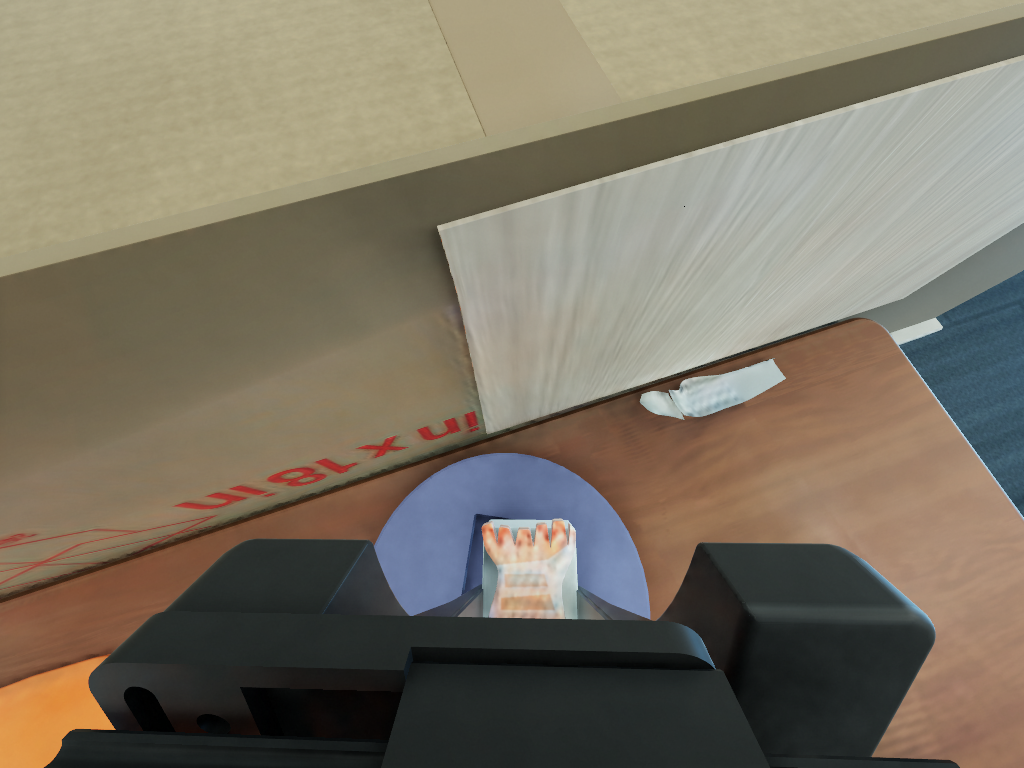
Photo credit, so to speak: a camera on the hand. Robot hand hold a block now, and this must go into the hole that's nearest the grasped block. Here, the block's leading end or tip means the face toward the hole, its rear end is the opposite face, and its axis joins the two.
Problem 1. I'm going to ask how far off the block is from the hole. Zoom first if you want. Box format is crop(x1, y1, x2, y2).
crop(300, 388, 680, 768)
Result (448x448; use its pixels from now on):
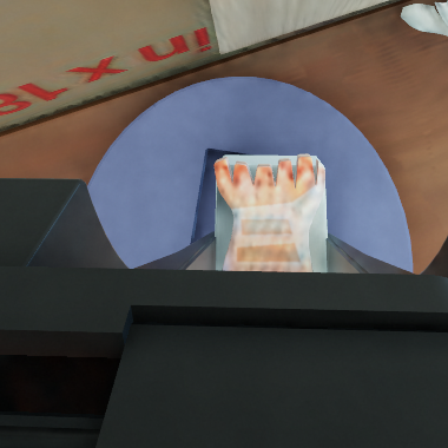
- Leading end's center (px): (270, 251)
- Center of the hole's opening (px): (240, 249)
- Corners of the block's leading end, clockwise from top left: (222, 154), (317, 155), (324, 361), (219, 358)
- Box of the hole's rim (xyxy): [173, 147, 299, 368]
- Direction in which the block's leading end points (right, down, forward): [0.04, 0.23, 0.97]
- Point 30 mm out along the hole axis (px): (237, 276)

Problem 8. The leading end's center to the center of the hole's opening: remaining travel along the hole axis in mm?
Unclear when looking along the axis: roughly 0 to 19 mm. A side view would help.
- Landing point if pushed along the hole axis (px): (269, 242)

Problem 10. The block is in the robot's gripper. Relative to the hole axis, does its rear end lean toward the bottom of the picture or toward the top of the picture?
Down

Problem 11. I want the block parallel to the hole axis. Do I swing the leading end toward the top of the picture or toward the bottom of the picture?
Down

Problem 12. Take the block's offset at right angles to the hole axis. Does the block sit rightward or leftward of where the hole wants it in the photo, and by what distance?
Rightward, 11.6 mm

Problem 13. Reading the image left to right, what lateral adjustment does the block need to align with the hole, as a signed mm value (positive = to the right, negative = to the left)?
-11.6 mm

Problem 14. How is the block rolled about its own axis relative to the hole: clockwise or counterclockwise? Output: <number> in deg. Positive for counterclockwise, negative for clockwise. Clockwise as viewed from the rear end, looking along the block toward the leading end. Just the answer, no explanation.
8

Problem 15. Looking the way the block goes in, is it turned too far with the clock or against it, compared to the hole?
Against it

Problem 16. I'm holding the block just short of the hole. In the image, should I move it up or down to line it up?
down

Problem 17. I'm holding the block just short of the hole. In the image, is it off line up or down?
up
